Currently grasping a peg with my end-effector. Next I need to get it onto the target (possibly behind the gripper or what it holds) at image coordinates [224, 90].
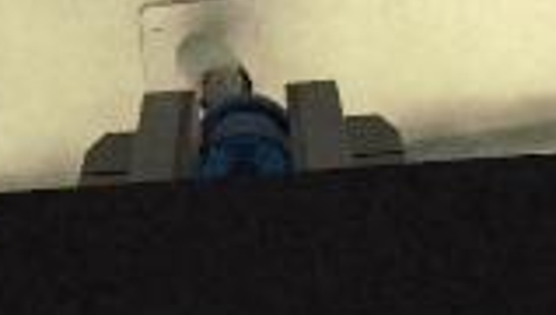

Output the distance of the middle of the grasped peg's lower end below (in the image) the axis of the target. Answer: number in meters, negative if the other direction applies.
0.006

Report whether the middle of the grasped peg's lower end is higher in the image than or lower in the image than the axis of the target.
Lower

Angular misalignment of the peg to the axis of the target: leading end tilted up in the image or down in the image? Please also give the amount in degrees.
Up, 1 degree

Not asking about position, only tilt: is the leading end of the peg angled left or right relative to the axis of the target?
Right

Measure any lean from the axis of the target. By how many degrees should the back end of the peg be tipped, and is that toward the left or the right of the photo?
13°, toward the right.

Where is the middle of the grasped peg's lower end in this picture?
(246, 139)

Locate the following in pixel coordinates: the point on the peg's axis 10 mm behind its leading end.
(245, 167)

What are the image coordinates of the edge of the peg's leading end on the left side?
(194, 139)

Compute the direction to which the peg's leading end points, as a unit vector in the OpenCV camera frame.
[-0.02, -0.19, 0.98]

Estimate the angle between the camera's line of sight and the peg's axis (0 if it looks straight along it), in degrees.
21 degrees

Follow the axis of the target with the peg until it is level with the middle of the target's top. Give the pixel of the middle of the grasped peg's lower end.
(241, 131)

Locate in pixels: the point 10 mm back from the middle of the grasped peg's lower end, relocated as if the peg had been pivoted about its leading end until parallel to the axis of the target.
(263, 165)
